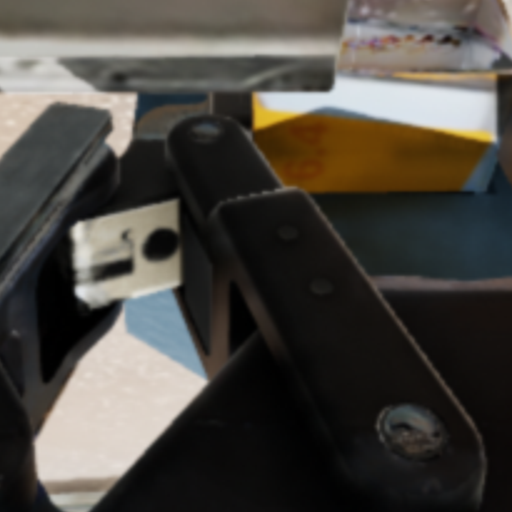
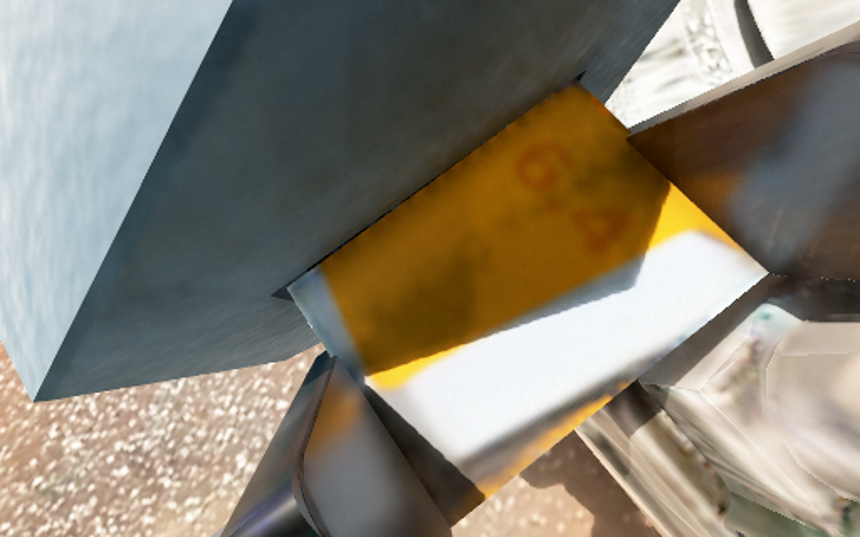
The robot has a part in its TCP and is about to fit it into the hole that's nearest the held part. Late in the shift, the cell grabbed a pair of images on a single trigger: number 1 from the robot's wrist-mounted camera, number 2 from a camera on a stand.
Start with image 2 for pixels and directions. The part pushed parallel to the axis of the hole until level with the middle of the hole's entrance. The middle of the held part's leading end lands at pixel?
[436, 208]

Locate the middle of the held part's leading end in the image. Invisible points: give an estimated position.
[440, 213]

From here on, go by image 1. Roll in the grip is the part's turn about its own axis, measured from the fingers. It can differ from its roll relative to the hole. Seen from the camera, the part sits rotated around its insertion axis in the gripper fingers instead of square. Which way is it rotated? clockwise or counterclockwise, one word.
counterclockwise

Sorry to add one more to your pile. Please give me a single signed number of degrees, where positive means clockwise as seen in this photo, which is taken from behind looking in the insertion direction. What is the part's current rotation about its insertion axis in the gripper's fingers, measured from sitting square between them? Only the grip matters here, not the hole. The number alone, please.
-1.5

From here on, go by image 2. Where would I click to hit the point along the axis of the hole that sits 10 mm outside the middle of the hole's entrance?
[471, 257]

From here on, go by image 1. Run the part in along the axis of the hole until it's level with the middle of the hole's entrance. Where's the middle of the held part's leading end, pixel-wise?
[353, 142]

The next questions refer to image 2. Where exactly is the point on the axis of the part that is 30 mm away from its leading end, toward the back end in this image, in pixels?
[558, 358]

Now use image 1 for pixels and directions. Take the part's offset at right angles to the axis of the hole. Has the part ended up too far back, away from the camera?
No

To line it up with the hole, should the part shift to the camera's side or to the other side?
the other side

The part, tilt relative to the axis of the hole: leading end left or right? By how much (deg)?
left, 1.2°

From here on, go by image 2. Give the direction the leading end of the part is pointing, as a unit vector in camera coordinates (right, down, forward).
[-0.59, -0.77, 0.22]

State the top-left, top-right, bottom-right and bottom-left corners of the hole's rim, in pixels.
[269, 295], [586, 69], [530, 167], [335, 311]

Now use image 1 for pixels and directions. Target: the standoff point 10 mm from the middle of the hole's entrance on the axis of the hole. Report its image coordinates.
[357, 99]

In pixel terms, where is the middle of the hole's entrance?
[351, 132]

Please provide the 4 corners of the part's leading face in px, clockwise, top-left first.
[233, 92], [456, 91], [486, 190], [237, 193]

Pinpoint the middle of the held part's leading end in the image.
[353, 139]

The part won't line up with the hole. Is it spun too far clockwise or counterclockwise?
It's spun 2.4° too far counterclockwise.

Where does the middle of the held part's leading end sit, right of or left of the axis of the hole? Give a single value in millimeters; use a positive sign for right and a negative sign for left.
1

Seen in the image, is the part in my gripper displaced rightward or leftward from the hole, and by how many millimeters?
Rightward, 1 mm

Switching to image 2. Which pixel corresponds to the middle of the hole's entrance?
[436, 214]

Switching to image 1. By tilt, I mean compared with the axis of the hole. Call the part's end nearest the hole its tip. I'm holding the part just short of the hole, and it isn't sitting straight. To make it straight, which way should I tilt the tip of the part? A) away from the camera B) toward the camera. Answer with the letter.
B

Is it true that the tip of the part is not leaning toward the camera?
Yes
